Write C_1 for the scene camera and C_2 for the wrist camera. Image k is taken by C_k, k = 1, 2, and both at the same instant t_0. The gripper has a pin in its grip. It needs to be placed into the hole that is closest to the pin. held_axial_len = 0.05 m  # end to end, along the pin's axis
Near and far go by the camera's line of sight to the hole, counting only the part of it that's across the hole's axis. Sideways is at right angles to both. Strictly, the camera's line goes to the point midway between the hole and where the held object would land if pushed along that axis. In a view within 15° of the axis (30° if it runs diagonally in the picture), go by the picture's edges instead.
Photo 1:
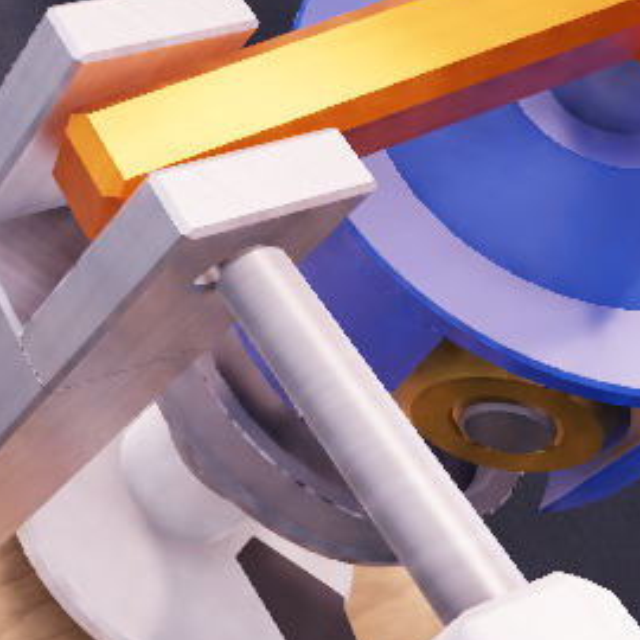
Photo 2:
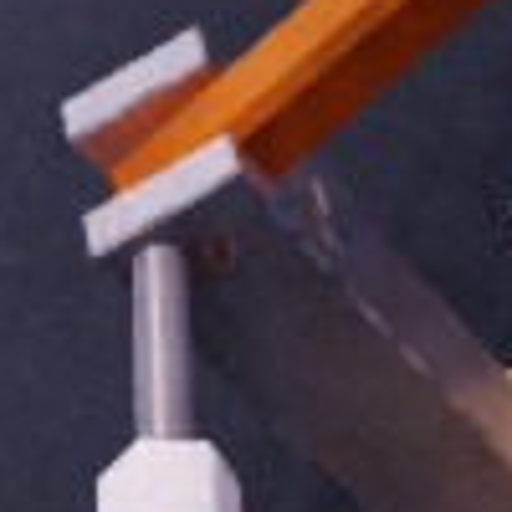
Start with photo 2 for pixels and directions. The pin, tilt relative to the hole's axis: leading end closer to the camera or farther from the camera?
farther
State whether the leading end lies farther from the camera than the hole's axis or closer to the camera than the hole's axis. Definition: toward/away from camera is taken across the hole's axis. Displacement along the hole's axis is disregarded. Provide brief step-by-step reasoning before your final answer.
Photo 2: leading end at (159, 259), hole at (206, 257)
Photo 1: leading end at (244, 262), hole at (229, 268)
Let g be the gap along the axis, d the offset away from photo 2's camera, and s the offset to the right in photo 2
s ≈ -5.2 mm
In photo 2 it looks -1.2 mm out along the axis: 0.81 g + 0.59 d + 0.01 s = -1.2
In photo 1 it looks 1.2 mm across the axis (right is positive): -0.87 d + 0.49 s = 1.2
Solving: g = 1.7 mm, d = -4.3 mm
Final answer: closer
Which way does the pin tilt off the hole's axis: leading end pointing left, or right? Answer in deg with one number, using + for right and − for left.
8
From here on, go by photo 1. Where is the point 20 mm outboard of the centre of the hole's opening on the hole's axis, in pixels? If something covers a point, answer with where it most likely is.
(379, 511)
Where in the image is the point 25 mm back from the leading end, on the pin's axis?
(466, 576)
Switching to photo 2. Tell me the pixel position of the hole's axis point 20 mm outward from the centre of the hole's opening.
(246, 417)
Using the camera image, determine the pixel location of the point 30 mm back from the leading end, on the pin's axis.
(168, 498)
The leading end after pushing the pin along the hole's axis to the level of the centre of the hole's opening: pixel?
(156, 245)
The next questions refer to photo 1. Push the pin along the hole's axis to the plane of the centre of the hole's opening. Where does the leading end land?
(231, 242)
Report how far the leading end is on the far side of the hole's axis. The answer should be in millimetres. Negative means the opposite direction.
-6.7
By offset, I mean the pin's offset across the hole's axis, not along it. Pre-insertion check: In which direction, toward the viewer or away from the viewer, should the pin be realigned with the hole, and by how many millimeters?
Away from the viewer, 6.7 mm
